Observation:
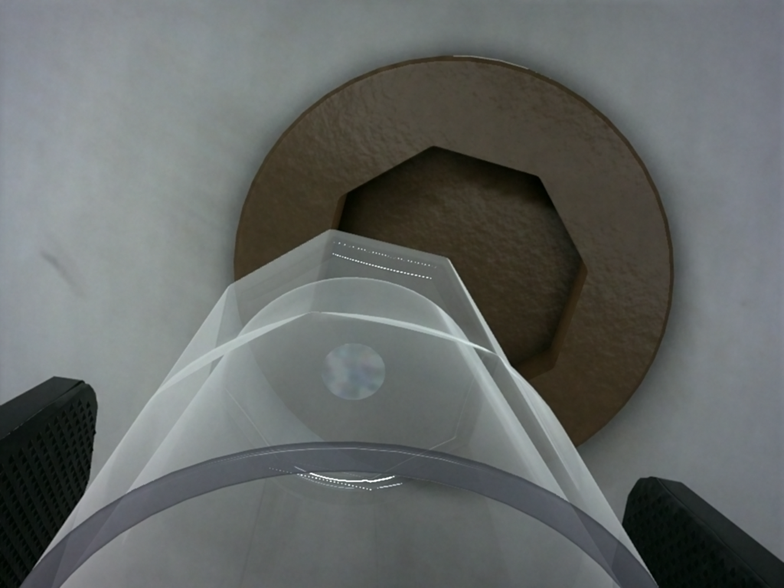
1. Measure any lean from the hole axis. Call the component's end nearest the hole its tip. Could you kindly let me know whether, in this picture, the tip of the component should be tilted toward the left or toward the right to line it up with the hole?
The tip should be tilted toward the right.

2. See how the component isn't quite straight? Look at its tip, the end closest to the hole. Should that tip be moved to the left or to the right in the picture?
Right

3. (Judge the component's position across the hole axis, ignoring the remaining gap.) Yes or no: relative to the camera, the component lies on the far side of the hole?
Yes

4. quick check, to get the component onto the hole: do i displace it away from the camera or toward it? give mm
toward the camera, 12 mm

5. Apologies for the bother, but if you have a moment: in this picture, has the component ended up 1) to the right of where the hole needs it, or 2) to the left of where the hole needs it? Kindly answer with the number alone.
2

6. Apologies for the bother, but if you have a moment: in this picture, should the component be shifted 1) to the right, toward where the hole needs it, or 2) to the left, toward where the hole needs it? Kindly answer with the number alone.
1

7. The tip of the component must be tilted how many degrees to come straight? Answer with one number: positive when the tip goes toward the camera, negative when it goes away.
-6°

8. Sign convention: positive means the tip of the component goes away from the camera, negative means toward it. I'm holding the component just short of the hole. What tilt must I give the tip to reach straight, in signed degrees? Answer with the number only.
6

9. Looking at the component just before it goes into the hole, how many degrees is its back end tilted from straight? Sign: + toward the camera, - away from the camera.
-6°
